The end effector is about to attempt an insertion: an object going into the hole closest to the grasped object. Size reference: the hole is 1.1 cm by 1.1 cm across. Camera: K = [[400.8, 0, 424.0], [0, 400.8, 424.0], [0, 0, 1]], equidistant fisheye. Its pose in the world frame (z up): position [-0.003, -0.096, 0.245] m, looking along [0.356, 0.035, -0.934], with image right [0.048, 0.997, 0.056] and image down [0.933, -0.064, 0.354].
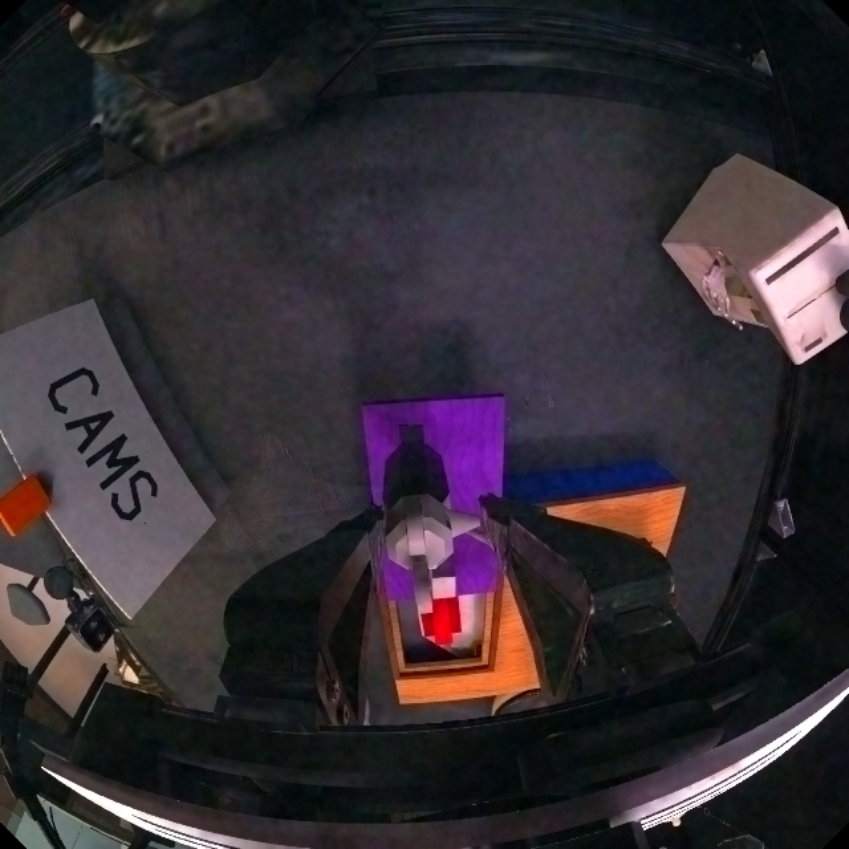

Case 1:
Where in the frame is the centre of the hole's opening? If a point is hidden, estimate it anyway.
(412, 435)
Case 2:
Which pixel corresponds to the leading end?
(413, 447)
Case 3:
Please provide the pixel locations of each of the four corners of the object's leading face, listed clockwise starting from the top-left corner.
(404, 441), (420, 439), (421, 454), (406, 455)
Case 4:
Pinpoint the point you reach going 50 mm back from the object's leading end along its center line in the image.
(416, 496)
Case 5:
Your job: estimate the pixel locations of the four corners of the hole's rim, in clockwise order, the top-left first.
(400, 425), (423, 424), (424, 445), (402, 446)
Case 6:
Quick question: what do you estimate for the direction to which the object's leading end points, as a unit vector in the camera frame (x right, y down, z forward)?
[-0.05, -0.34, 0.94]
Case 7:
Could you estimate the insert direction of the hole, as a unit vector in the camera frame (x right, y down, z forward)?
[-0.06, -0.35, 0.93]
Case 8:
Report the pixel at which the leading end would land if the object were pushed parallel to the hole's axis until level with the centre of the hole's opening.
(413, 446)
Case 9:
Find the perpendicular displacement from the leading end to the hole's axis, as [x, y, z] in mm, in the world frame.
[-6.3, 0.1, 0.0]
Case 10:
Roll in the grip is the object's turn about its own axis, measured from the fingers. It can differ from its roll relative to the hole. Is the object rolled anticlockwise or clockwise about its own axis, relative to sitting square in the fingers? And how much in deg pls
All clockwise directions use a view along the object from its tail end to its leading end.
Anticlockwise, 1°
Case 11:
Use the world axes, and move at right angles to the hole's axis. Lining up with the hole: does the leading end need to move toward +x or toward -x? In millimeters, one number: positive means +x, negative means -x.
-6.3
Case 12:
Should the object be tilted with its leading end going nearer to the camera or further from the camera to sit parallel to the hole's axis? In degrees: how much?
Nearer, 1°
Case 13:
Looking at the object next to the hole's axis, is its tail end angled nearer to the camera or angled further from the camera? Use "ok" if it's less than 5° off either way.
ok
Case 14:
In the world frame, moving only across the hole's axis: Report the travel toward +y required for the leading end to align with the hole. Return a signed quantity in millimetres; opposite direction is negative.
0.1
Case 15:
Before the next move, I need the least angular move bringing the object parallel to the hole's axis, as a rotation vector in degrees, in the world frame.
[0, 1, 0]
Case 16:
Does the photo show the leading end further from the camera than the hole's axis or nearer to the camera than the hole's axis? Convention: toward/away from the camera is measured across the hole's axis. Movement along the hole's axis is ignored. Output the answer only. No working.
Further
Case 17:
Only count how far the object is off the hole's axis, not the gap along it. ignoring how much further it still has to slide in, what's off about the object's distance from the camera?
it's too far
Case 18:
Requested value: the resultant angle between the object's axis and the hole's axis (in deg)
1°
